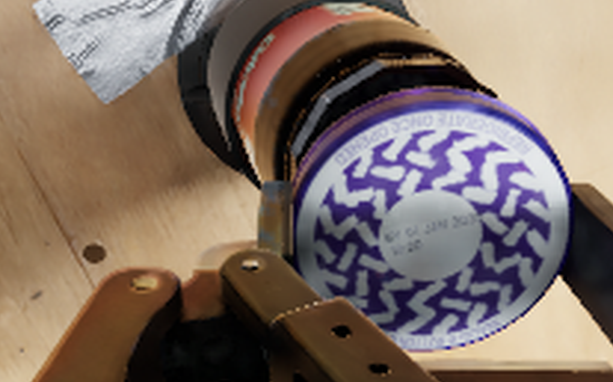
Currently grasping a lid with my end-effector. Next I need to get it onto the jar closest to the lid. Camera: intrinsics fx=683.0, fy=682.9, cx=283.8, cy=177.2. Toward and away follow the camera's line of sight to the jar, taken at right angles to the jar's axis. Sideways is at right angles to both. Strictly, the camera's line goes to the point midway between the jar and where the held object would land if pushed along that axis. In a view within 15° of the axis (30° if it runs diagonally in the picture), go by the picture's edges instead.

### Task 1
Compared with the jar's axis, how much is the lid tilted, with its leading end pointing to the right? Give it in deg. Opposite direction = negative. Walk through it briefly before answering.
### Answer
Leading end at (423, 220)
10 mm back along its center line: (431, 240)
If it were straight, that would be at (439, 238)
The difference has a component of 8.0 px to the left
At about 4.39 px/mm, that's 8.0 / 4.39 = 1.8 mm
Its back end leans asin(1.8 / 10) = 10° that way, so its leading end points to the right
=> 10

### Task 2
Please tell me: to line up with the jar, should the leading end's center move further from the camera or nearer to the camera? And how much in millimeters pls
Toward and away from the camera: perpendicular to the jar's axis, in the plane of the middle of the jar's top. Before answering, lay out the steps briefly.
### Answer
Leading end at (423, 220), jar at (409, 178)
Gap along the axis ≈ 12.9 mm
Pushed straight on, it lands at (405, 199)
Its miss has a component of 13.0 px further from the camera
Scale that way ≈ 3.38 px/mm
Offset = 13.0 / 3.38 = 3.8 mm
=> Nearer, 3.8 mm

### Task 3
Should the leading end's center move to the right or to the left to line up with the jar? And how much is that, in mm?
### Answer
Right, 4.3 mm

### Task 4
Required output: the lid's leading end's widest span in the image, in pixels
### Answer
283 px

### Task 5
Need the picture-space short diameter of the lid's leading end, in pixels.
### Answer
243 px

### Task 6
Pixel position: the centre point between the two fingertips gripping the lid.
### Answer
(417, 204)

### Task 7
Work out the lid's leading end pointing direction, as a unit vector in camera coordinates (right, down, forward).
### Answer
[0.01, -0.42, 0.91]

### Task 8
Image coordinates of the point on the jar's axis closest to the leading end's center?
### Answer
(427, 198)
